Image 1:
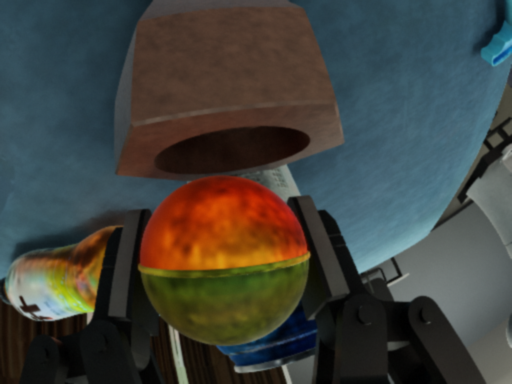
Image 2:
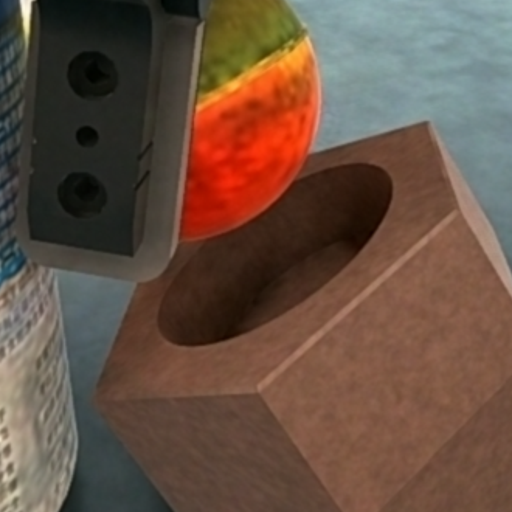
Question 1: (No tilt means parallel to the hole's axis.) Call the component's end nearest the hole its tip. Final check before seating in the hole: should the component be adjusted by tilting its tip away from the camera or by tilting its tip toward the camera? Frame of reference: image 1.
It should be adjusted by tilting its tip 4° toward the camera.
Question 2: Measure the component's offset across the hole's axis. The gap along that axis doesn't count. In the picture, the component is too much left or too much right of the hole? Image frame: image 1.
Too much left
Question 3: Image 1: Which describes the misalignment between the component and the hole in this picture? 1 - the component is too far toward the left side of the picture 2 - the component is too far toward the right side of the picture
1
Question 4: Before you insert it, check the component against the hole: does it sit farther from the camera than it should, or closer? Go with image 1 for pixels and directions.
Farther
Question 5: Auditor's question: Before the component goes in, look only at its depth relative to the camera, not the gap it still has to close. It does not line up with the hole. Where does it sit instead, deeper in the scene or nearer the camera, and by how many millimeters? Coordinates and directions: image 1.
Deeper in the scene, 3 mm
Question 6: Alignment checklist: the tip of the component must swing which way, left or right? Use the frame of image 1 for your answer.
left
